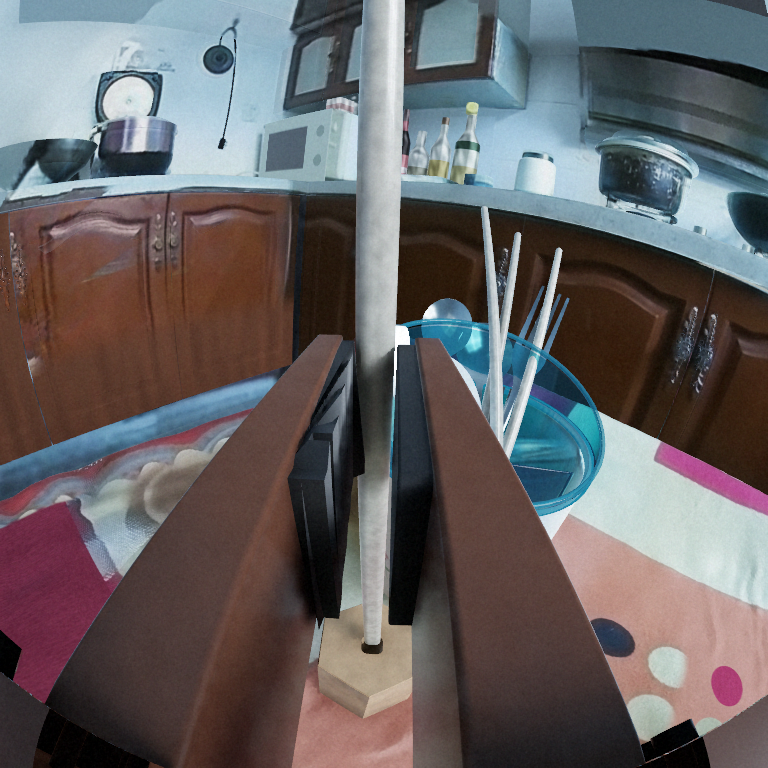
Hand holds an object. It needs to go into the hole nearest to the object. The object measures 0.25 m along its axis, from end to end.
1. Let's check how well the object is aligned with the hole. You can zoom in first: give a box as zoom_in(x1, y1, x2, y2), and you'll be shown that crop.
zoom_in(320, 580, 420, 680)
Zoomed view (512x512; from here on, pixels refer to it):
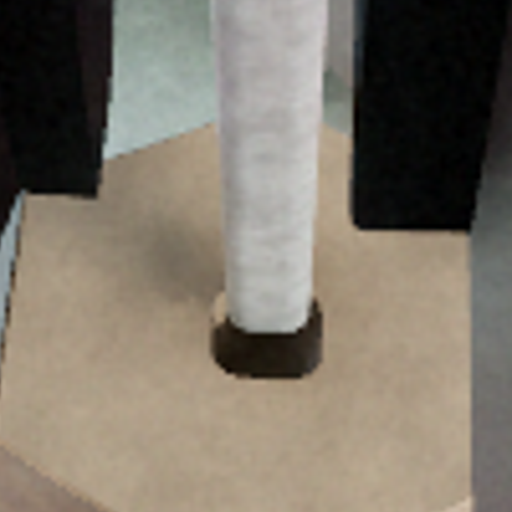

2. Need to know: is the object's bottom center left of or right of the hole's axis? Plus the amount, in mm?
Left, 1 mm

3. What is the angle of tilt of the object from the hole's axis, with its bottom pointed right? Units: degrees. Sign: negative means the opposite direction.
3.7

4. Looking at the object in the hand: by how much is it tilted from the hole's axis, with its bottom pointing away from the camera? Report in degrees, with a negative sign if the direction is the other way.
6.8

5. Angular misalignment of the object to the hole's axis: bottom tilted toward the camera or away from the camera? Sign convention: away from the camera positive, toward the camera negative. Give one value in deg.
6.8

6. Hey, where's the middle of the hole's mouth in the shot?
(266,332)

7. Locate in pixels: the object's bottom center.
(268,298)

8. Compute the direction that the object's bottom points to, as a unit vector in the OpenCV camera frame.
[-0.03, 0.85, 0.52]

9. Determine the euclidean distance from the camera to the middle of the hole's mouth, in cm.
17.7 cm

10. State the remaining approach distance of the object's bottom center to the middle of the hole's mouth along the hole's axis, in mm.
6 mm

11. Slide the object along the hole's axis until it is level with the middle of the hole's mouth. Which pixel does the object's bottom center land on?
(262,324)
